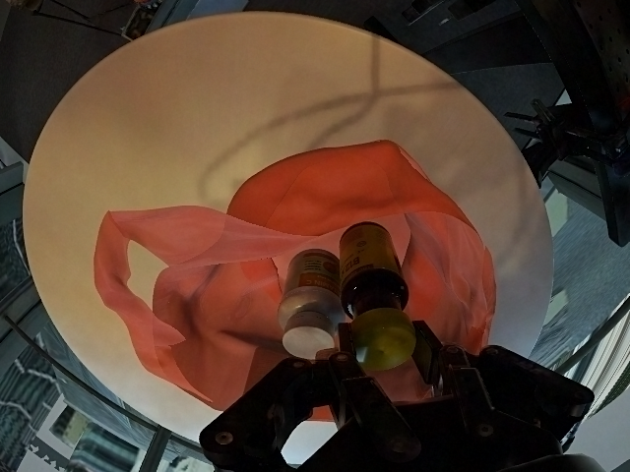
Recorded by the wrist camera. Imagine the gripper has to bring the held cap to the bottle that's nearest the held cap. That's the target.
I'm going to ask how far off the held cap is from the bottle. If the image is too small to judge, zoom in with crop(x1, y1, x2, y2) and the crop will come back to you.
crop(300, 260, 420, 380)
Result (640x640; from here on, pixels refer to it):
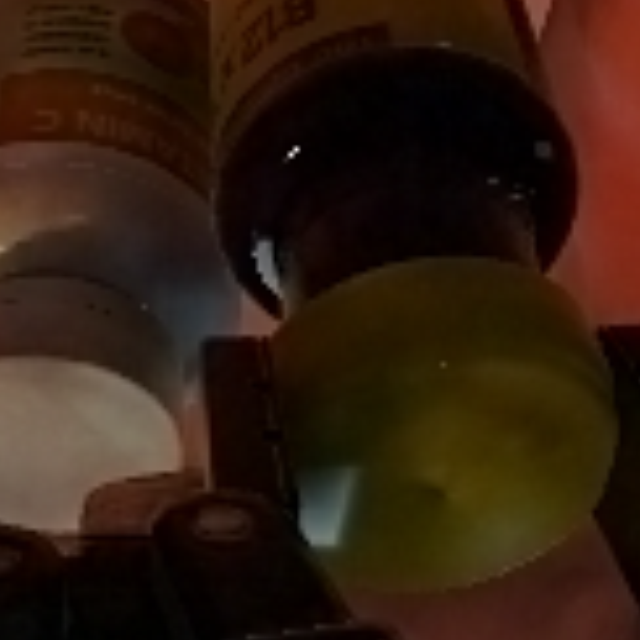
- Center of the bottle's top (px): (419, 350)
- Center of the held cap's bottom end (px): (422, 390)
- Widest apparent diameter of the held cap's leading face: 359 px
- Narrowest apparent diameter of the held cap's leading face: 238 px
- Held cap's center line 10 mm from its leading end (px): (437, 456)
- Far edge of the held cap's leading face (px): (438, 499)
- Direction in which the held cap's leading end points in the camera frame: [0.01, -0.45, 0.89]
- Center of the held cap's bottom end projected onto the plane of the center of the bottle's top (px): (411, 309)
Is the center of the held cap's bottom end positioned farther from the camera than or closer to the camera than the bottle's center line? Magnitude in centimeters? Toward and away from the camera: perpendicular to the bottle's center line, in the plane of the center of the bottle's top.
0.72 cm closer
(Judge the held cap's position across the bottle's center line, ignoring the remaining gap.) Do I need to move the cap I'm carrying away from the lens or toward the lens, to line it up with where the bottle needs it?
I need to move it away from the lens.
